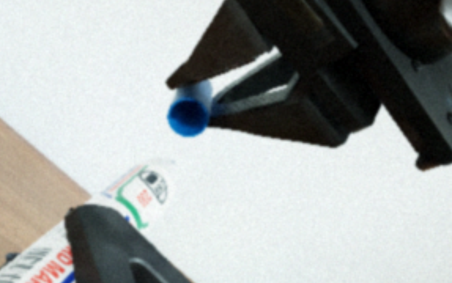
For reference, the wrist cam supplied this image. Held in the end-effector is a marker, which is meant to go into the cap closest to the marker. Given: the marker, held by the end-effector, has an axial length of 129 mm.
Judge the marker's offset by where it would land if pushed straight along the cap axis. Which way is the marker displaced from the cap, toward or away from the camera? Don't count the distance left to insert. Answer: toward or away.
away
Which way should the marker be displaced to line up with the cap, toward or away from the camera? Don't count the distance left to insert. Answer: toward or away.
toward
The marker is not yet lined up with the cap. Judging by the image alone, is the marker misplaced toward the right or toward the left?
Toward the left
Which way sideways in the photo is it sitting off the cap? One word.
left
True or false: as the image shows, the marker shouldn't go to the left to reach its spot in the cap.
True
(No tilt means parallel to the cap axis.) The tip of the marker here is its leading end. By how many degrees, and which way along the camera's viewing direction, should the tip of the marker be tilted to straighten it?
5° toward the camera
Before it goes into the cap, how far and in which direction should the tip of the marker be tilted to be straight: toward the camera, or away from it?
5° toward the camera
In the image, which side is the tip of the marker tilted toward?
Right
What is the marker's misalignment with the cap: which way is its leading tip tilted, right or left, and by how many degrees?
Right, 10 degrees
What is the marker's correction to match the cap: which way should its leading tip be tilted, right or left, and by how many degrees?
Left, 10 degrees
